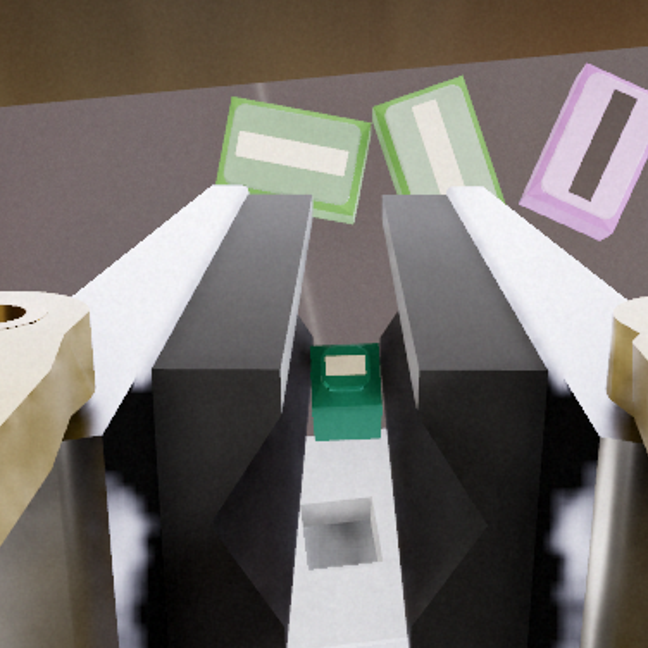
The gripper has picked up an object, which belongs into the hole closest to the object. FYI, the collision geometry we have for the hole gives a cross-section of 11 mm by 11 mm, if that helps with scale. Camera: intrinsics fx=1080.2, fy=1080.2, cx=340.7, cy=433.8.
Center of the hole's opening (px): (340, 532)
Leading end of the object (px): (346, 410)
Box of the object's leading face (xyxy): [312, 380, 380, 441]
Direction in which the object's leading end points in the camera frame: [0.01, 0.40, 0.92]
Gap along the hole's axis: 34.1 mm
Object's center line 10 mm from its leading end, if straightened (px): (347, 359)
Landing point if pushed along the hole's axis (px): (342, 542)

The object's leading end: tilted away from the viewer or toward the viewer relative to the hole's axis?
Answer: Away

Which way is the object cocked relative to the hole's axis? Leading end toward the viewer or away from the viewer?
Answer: Away

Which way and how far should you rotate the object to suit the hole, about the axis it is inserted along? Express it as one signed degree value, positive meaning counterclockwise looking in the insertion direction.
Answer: +5°

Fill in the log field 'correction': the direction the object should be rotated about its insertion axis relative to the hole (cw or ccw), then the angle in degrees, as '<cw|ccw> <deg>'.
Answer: ccw 5

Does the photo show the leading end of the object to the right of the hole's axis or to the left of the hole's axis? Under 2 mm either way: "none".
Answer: none

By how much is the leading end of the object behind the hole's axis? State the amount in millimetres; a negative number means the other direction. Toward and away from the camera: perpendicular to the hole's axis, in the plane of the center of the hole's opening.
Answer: -1.7

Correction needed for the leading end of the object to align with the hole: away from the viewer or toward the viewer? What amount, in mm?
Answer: 1.7 mm away

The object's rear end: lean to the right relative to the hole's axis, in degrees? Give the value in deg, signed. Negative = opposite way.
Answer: -1

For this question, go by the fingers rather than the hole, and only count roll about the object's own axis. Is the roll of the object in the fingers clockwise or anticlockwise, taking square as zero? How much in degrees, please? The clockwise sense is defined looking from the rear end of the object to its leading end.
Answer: 3 degrees anticlockwise
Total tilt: 10 degrees
